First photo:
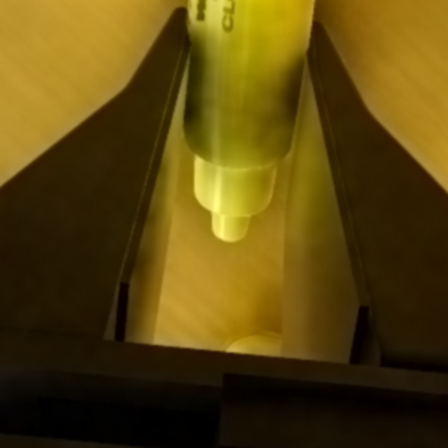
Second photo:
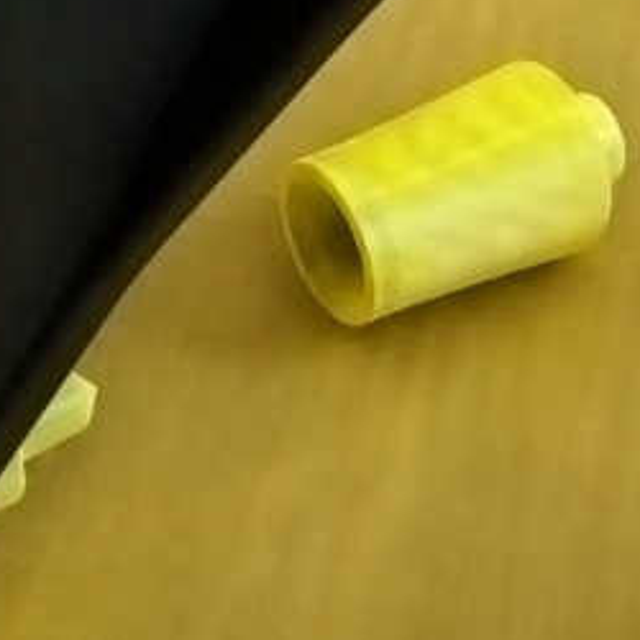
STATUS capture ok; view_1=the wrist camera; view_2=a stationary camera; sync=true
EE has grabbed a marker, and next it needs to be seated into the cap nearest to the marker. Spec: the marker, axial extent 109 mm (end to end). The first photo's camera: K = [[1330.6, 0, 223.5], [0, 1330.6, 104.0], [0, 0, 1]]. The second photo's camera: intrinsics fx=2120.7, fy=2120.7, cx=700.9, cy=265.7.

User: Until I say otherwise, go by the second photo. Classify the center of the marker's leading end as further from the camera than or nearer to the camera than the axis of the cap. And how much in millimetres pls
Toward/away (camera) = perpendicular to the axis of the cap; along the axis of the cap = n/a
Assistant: nearer, 7.1 mm
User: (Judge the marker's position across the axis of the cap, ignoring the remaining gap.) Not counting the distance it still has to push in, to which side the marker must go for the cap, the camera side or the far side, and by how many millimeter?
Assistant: To the far side, 7.1 mm.
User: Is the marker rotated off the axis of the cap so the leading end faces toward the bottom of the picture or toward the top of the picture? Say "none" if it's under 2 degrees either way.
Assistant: none
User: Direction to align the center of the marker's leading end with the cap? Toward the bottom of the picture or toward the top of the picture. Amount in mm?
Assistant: up, 3.8 mm
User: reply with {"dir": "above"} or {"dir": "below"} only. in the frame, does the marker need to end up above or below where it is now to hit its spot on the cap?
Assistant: {"dir": "above"}
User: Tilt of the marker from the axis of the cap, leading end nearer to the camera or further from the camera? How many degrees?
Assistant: further, 1 degree
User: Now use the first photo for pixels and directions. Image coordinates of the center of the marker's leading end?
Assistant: (228, 240)
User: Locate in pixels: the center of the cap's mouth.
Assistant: (262, 361)
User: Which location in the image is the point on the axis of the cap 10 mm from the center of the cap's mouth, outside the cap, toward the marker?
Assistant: (269, 315)
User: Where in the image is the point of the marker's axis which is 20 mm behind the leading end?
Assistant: (238, 133)
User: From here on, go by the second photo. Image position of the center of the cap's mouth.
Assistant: (325, 244)
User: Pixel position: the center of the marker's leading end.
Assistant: (96, 387)
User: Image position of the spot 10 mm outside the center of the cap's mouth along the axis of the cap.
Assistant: (224, 285)
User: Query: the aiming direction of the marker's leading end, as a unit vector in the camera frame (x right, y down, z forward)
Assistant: [0.76, -0.35, 0.56]
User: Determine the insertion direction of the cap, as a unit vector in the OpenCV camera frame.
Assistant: [0.77, -0.35, 0.54]
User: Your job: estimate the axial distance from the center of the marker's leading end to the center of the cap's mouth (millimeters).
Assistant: 25.7 mm
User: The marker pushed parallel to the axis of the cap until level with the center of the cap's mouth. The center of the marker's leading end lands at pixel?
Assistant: (373, 272)
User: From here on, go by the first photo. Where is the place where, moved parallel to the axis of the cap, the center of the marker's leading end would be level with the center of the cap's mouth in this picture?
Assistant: (214, 365)
